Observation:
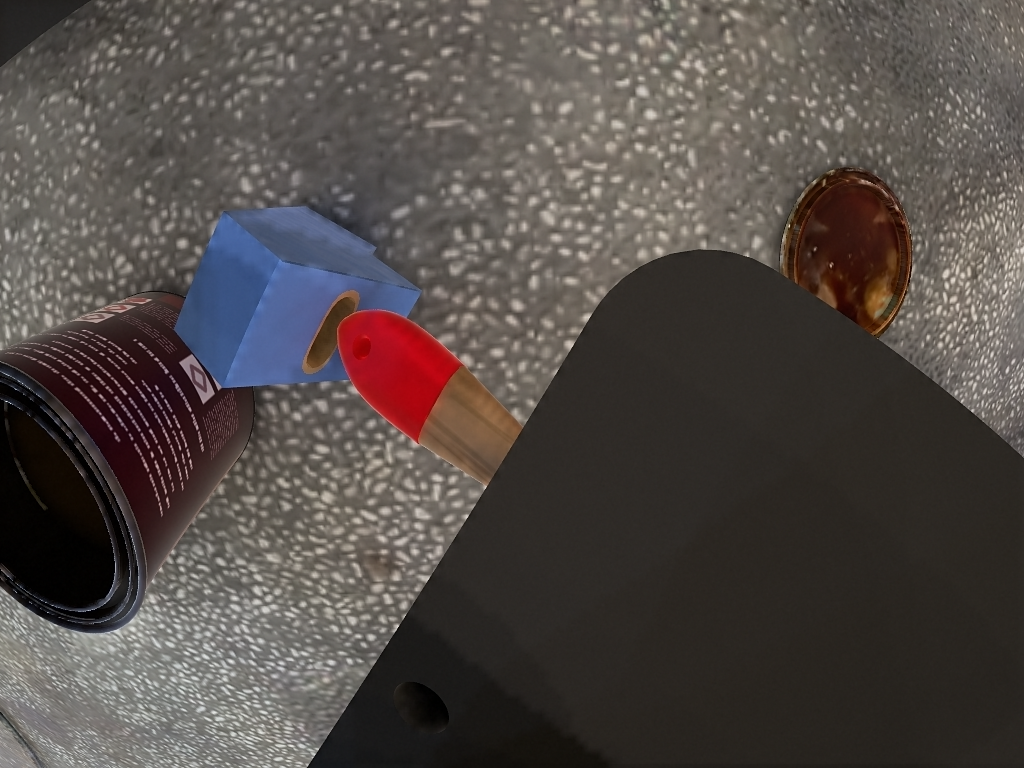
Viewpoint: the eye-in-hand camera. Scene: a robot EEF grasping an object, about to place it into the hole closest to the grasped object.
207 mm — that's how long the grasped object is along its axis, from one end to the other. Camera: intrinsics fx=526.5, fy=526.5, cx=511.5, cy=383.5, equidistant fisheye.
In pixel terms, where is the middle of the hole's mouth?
[330, 333]

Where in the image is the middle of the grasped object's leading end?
[344, 323]

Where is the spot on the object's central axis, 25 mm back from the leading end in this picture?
[391, 363]

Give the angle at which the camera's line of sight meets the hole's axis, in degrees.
57

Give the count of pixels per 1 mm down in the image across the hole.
3.1

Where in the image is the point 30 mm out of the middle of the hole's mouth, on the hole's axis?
[394, 387]

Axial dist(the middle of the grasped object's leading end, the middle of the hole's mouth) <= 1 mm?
Yes

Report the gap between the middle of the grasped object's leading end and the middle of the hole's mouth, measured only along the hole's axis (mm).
0.8

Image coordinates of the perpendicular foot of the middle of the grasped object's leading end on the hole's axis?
[332, 334]

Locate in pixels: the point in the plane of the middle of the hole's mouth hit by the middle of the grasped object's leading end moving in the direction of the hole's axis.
[343, 322]

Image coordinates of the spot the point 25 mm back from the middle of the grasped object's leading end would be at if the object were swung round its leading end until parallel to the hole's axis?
[397, 367]

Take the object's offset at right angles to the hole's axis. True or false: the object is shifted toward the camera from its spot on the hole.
False

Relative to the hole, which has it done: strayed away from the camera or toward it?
away

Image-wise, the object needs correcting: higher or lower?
Lower

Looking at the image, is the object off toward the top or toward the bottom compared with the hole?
It's off toward the top of the image.

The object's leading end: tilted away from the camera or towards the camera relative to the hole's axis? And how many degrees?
10° away
